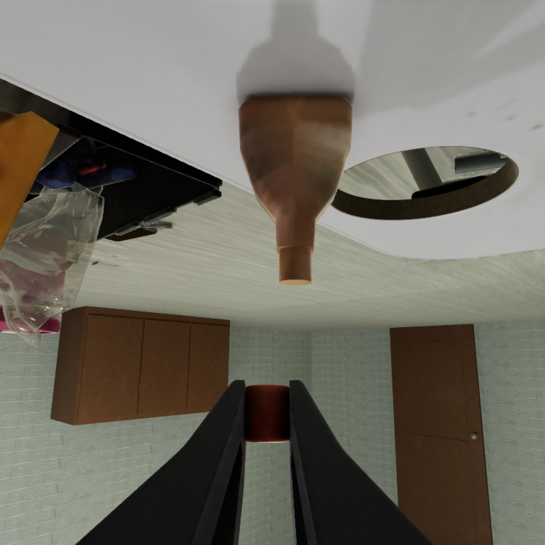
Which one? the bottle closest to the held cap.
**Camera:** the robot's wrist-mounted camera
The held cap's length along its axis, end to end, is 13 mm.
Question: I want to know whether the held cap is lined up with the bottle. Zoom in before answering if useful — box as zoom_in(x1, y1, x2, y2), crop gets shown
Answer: zoom_in(130, 220, 410, 500)
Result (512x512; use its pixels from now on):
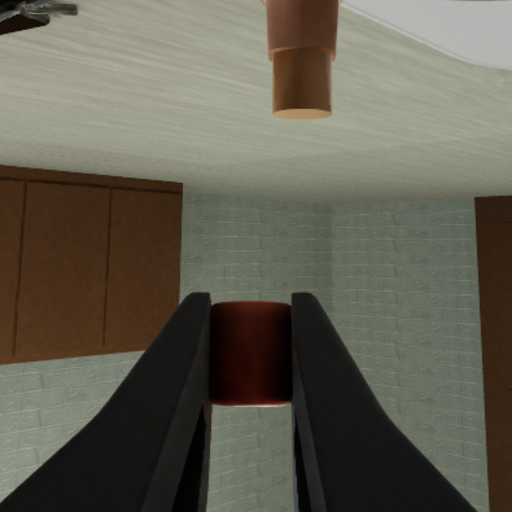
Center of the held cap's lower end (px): (251, 304)
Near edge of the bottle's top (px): (303, 108)
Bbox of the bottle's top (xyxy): [272, 108, 332, 119]
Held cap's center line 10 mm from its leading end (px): (250, 378)
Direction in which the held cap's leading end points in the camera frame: [0.00, -0.94, 0.35]
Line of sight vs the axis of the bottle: 80°
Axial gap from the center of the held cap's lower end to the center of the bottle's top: 28.3 mm
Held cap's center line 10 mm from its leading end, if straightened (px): (250, 377)
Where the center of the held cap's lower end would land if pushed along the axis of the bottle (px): (253, 110)
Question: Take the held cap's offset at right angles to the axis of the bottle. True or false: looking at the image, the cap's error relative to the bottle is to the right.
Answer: False
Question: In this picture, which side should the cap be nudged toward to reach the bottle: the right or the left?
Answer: It should be nudged toward the right.
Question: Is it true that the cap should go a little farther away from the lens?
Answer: Yes
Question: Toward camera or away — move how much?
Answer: 3.4 mm away from the camera.
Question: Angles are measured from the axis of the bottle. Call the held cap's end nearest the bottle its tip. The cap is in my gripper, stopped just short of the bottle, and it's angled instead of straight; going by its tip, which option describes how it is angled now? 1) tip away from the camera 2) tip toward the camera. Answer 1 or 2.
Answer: 1
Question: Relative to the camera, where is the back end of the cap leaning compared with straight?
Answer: Toward the camera
